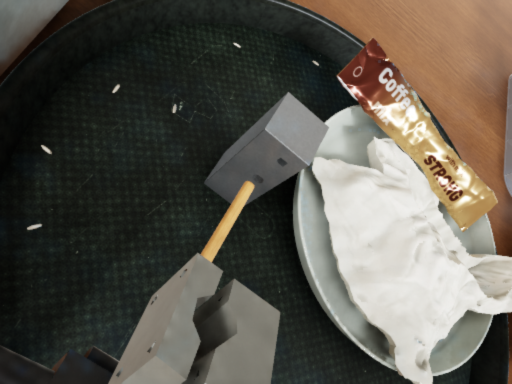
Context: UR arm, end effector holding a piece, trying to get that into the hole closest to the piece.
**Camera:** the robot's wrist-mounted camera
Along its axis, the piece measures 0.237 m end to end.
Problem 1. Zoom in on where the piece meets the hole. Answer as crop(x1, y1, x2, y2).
crop(210, 130, 310, 230)
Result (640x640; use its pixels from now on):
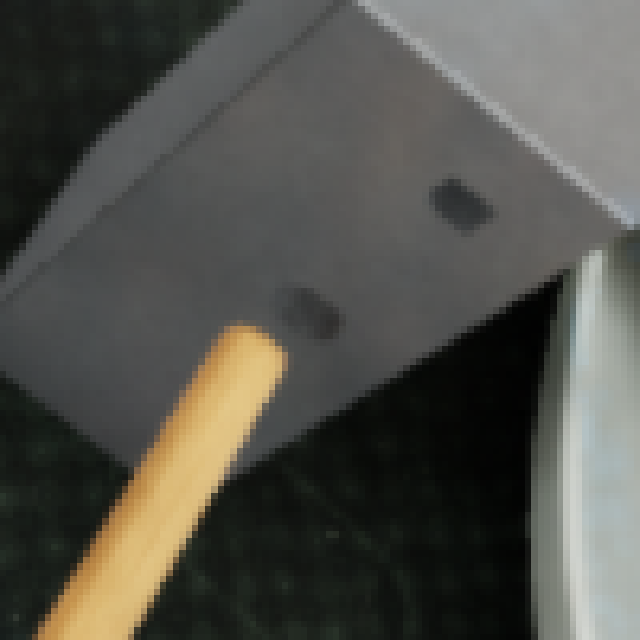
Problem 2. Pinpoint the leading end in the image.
(257, 343)
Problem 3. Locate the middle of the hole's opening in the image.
(306, 313)
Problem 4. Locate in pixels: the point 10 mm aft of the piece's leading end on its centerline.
(198, 443)
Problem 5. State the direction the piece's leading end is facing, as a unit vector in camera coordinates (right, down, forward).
[0.43, -0.74, 0.52]
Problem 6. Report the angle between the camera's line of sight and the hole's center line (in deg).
57
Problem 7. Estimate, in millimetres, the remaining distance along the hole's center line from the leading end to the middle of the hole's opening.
9.1 mm
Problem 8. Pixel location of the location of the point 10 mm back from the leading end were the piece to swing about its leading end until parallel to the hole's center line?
(197, 442)
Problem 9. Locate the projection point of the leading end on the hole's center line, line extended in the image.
(255, 398)
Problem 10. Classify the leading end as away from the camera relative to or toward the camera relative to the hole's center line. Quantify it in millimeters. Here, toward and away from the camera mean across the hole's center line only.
7.1 mm toward
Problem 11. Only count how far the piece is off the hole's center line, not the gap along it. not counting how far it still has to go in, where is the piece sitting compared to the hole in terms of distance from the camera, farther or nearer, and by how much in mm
nearer, 7.1 mm
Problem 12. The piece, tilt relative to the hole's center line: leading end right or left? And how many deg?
1° left
